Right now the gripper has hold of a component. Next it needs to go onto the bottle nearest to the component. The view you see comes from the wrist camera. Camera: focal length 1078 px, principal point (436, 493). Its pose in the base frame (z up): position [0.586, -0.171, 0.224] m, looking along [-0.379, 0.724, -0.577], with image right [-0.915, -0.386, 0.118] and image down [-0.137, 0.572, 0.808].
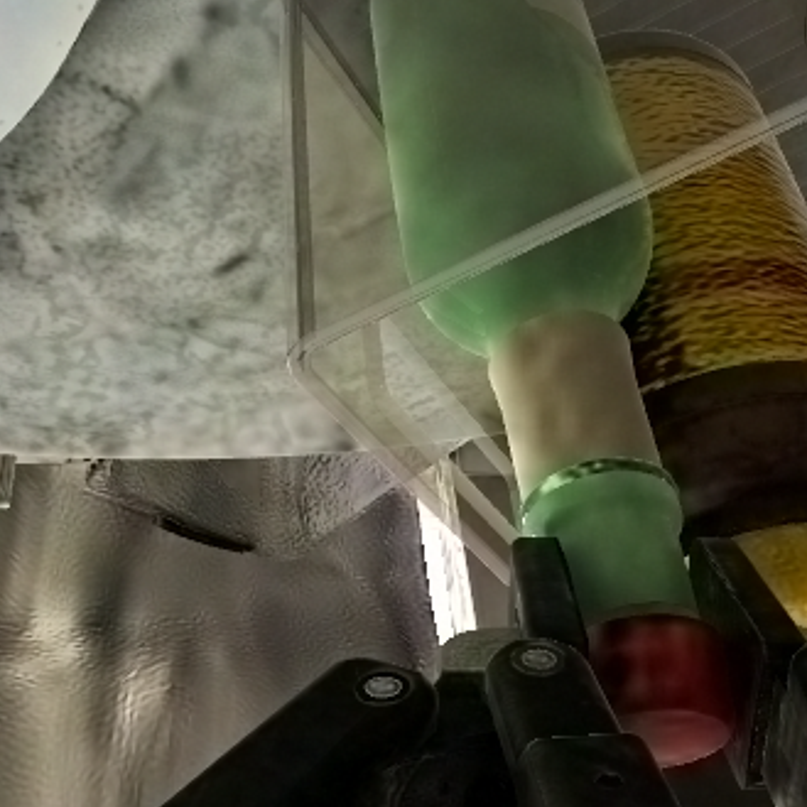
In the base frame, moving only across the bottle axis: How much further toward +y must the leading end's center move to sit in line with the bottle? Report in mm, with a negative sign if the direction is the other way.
6
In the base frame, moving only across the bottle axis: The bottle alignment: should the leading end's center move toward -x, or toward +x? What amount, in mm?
-x, 4 mm
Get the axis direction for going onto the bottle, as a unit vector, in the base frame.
[0.00, 0.00, -1.00]
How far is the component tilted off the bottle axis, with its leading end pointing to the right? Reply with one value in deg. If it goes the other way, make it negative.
5
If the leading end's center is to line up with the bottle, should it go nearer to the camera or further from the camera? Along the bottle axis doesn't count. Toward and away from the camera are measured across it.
further
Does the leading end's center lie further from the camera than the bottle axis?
no
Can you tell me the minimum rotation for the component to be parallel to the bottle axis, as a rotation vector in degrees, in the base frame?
[2, -5, 0]
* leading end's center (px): (638, 652)
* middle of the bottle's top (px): (630, 638)
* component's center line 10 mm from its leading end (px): (647, 718)
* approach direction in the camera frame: [-0.12, -0.81, 0.58]
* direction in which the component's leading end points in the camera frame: [-0.03, -0.82, 0.58]
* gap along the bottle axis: 6 mm
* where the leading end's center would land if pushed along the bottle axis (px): (629, 617)
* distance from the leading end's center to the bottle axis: 7 mm
